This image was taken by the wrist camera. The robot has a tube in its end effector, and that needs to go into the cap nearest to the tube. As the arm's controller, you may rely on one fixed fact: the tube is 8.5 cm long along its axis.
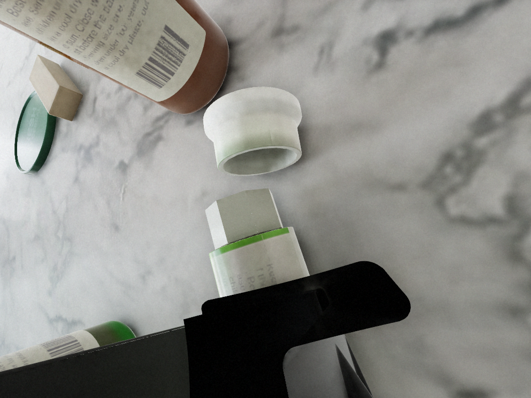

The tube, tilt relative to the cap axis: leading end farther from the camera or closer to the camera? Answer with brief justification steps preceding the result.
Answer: If it were straight, the tube would be seen about 80° from end-on
It's seen about 76° from end-on
Its rear end leans 80 - 76 = 4° closer to the camera, so its leading end points farther from the camera
=> Farther
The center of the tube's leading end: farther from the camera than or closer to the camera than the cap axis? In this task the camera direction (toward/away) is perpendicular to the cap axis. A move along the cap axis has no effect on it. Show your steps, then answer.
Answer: Leading end at (239, 201), cap at (260, 163)
Gap along the axis ≈ 11.6 mm
Pushed straight in, it lands at (235, 169)
Its miss has a component of 2.7 px farther from the camera
Scale that way ≈ 0.89 px/mm
Offset = 2.7 / 0.89 = 3.0 mm
=> Farther
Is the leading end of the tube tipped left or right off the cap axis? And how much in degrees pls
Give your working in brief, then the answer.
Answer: Leading end at (239, 201)
20 mm back along its center line: (257, 258)
If it were straight, that would be at (248, 260)
The difference has a component of 8.6 px right
At about 3.05 px/mm, that's 8.6 / 3.05 = 2.8 mm
Its rear end leans asin(2.8 / 20) = 8° that way, so its leading end points left
=> Left, 8 deg
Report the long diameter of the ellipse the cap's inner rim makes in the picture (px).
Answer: 75 px
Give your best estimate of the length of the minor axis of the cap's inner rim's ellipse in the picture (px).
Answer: 24 px
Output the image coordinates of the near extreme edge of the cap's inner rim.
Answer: (260, 148)
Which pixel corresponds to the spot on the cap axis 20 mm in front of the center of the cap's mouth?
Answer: (270, 220)
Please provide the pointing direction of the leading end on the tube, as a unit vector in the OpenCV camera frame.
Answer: [-0.30, -0.93, 0.22]
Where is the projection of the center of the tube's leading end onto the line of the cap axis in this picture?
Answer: (265, 195)
